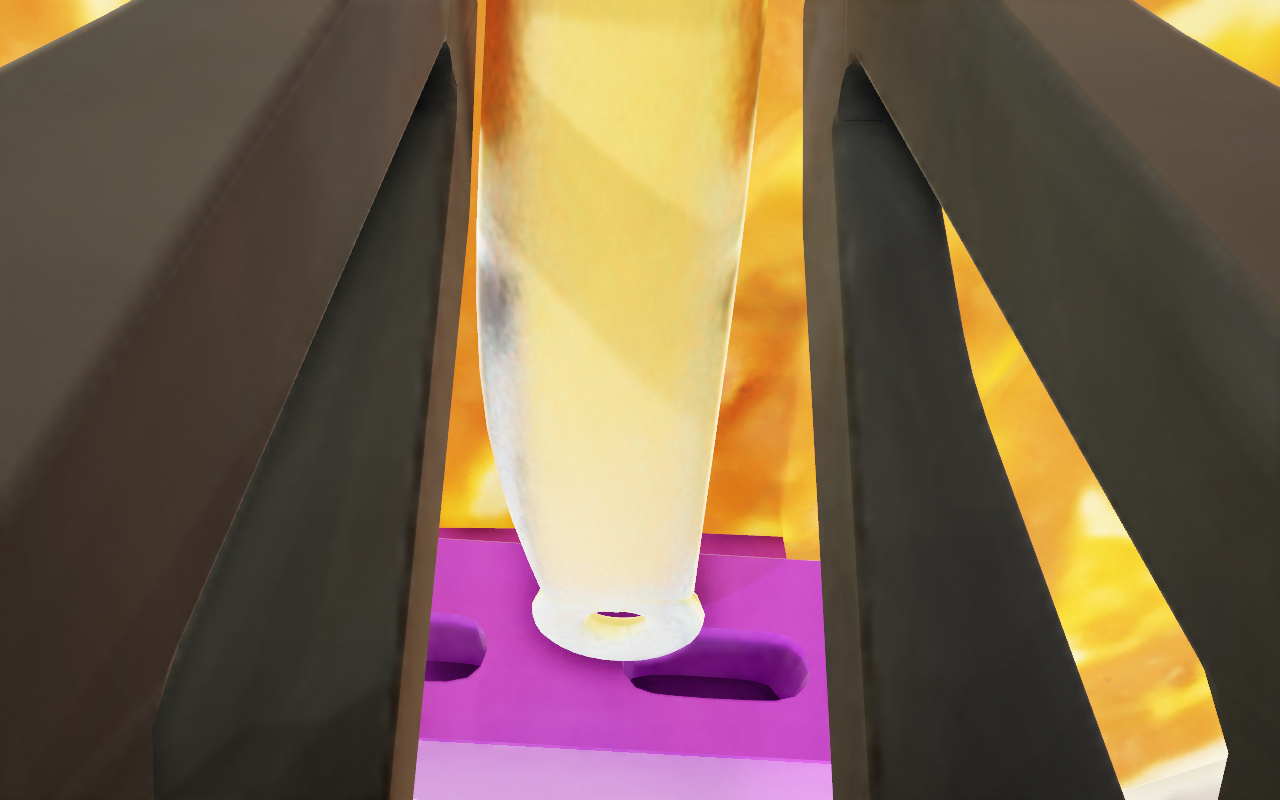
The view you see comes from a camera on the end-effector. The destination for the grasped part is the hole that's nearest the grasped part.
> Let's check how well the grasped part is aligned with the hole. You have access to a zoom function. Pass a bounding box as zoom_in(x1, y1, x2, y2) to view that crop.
zoom_in(270, 160, 910, 800)
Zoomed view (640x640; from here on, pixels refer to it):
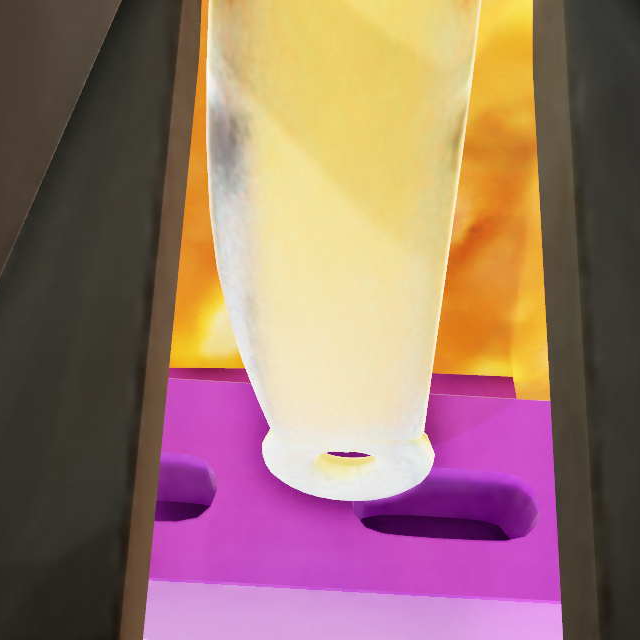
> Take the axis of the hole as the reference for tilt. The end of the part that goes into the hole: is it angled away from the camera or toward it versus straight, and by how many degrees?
Toward the camera, 8°
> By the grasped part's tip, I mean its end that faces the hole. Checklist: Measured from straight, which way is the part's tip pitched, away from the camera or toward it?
The tip is pitched 8° toward the camera.
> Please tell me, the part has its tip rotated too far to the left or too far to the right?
Too far to the right.
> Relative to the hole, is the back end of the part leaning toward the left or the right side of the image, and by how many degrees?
Toward the left side, 2 degrees
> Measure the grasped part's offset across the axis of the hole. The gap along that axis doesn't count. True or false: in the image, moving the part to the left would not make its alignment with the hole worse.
False
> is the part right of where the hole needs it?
no
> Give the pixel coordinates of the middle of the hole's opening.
(445, 502)
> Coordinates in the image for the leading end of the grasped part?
(347, 491)
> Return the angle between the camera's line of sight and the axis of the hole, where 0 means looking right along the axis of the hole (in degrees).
18°
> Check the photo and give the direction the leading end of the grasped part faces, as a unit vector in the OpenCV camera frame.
[-0.02, 0.63, 0.77]
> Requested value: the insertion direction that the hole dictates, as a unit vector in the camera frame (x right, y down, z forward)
[-0.04, 0.51, 0.86]
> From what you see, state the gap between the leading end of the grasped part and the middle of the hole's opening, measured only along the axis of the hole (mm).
3.2 mm
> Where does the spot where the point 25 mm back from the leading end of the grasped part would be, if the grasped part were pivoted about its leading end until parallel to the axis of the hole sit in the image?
(351, 425)
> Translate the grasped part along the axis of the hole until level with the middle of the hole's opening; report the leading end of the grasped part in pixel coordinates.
(347, 498)
